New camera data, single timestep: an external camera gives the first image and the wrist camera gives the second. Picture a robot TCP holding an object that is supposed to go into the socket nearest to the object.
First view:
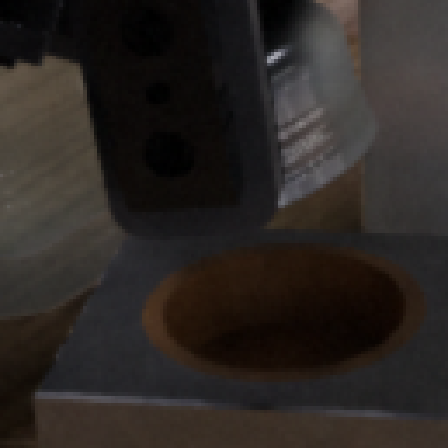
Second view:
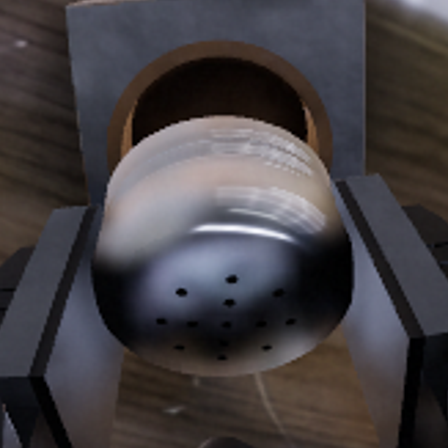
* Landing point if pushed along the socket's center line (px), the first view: [273, 305]
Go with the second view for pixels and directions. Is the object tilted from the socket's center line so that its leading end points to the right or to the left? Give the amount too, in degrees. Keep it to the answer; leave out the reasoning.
1.6 degrees left
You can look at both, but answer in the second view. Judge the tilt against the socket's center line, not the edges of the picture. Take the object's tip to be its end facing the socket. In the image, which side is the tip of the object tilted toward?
Left
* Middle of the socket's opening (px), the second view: [219, 154]
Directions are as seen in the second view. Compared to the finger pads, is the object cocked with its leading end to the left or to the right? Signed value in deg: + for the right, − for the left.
+0.9
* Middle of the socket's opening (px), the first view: [284, 306]
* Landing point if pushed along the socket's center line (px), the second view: [218, 162]
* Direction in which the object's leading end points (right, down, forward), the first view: [0.37, 0.85, 0.37]
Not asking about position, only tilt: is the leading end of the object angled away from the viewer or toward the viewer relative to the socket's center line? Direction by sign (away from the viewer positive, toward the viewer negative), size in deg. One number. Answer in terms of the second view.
-19.5
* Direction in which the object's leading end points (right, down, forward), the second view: [-0.07, -0.62, 0.79]
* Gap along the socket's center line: 22 mm
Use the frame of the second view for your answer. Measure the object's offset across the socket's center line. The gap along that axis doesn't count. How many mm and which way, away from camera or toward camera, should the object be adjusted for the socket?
2 mm toward the camera.
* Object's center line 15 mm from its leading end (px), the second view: [224, 289]
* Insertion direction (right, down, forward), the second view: [-0.04, -0.32, 0.95]
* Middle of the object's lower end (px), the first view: [265, 168]
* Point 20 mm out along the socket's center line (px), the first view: [277, 181]
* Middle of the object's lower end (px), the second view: [219, 210]
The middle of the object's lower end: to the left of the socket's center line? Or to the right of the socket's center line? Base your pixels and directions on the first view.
Left
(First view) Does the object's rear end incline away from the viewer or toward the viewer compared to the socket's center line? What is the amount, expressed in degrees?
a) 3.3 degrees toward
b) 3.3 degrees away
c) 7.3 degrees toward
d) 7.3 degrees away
b
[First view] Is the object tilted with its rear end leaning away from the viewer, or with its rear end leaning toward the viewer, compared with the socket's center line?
Away
